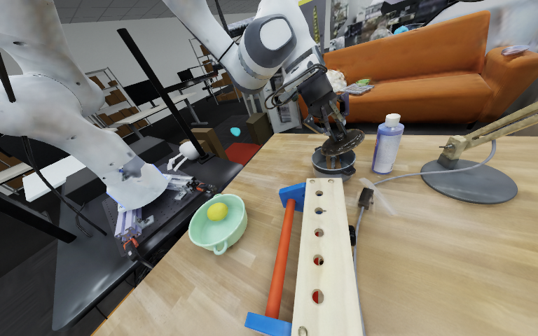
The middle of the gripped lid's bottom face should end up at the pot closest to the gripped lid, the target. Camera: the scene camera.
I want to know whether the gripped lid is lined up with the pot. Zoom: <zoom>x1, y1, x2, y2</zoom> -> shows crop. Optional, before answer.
<zoom>310, 100, 410, 200</zoom>
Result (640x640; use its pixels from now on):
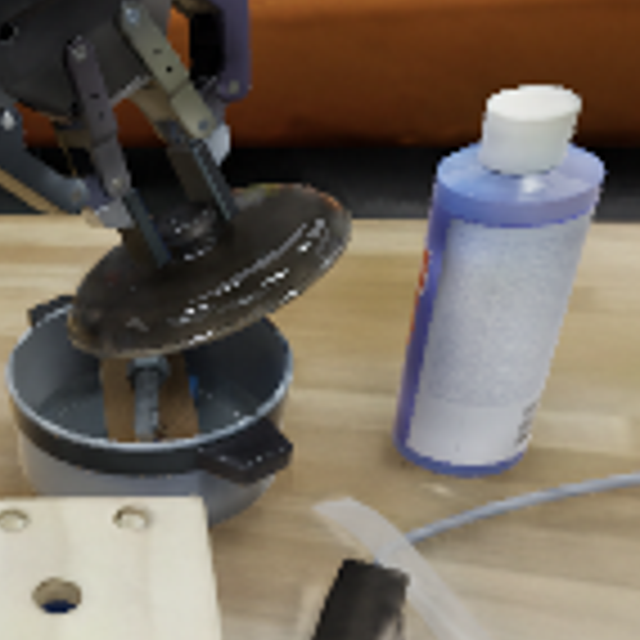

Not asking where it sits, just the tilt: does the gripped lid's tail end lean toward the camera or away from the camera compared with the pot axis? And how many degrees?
away, 5 degrees

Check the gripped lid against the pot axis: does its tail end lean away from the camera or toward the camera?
away

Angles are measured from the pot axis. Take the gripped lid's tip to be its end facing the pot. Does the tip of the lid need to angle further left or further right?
Further left

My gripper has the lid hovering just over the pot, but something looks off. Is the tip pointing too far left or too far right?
Too far right.

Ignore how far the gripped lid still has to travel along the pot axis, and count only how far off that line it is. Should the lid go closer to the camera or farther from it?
Closer

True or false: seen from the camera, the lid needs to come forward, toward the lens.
True
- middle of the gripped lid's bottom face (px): (199, 276)
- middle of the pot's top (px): (143, 360)
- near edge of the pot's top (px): (139, 447)
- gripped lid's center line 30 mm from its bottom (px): (174, 222)

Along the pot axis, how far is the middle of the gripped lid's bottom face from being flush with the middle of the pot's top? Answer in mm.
Hard to tell at this size: about 0 to 35 mm. A closer look would help.
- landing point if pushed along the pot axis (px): (198, 326)
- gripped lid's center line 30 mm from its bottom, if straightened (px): (201, 219)
